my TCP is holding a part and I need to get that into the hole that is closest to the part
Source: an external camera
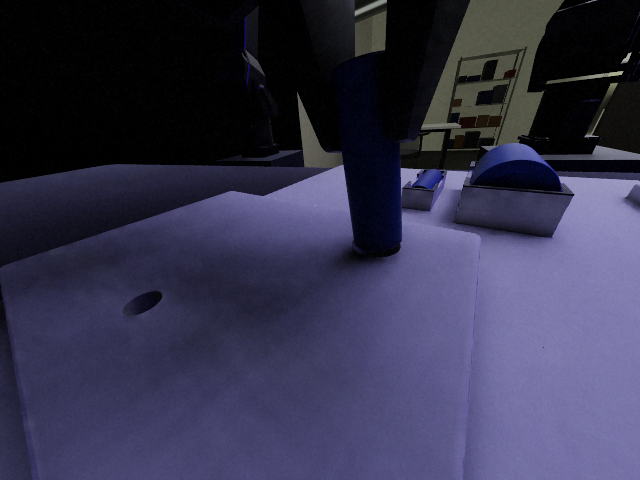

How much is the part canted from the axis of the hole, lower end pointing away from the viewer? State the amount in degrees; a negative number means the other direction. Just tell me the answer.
-1
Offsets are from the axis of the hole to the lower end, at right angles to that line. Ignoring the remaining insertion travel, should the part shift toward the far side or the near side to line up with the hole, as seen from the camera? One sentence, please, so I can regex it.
It should shift toward the far side.
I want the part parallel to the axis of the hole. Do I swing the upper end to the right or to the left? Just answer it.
right
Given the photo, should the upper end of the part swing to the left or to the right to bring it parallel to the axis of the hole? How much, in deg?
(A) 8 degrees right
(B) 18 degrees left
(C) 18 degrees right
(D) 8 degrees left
A
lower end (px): (377, 240)
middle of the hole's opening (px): (375, 243)
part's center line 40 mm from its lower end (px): (366, 107)
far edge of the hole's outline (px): (376, 232)
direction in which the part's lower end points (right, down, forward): [0.19, 0.88, 0.44]
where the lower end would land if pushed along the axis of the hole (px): (377, 246)
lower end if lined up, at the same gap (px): (376, 237)
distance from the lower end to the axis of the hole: 2.1 mm
